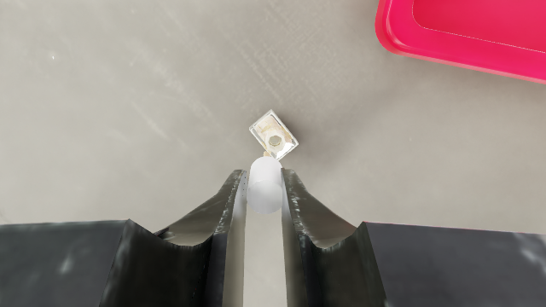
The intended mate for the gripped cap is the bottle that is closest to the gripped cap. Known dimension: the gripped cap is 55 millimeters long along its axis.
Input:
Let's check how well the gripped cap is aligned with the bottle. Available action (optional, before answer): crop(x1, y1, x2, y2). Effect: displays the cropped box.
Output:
crop(220, 90, 320, 190)
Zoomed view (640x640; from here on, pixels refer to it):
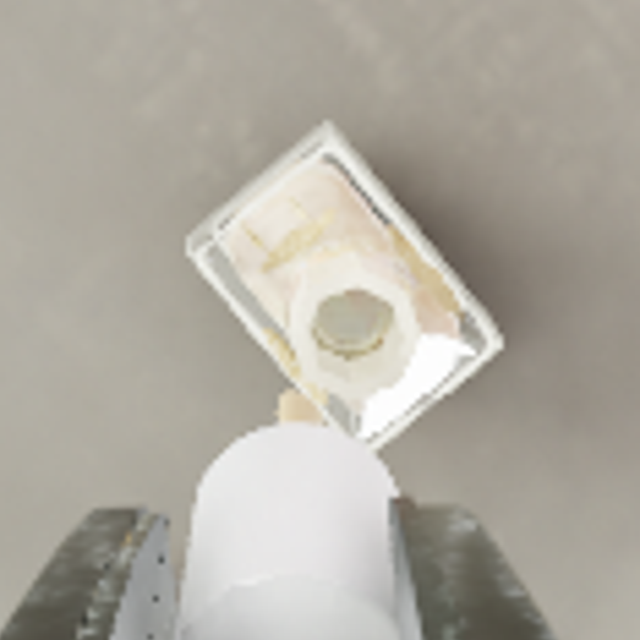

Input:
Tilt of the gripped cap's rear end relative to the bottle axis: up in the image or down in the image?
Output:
down

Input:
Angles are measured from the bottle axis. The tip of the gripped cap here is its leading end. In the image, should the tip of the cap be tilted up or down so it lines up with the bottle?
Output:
down

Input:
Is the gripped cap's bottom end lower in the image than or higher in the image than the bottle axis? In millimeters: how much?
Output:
lower, 5.7 mm

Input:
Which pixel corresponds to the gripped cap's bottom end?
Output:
(301,404)

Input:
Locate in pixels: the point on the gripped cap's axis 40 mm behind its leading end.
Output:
(295,590)

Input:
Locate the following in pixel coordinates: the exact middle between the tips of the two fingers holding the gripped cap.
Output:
(292,490)

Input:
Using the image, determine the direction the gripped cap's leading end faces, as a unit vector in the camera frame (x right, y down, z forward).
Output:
[-0.01, -0.31, 0.95]

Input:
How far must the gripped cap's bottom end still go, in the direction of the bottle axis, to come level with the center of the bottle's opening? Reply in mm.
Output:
Can't tell exactly when looking along the axis: probably 0 to 16 mm. A look from the side would settle it.

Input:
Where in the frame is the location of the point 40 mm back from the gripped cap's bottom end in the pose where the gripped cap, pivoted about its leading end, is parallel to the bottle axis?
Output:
(304,498)

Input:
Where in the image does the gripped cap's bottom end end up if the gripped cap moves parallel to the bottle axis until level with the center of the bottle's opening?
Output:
(301,402)
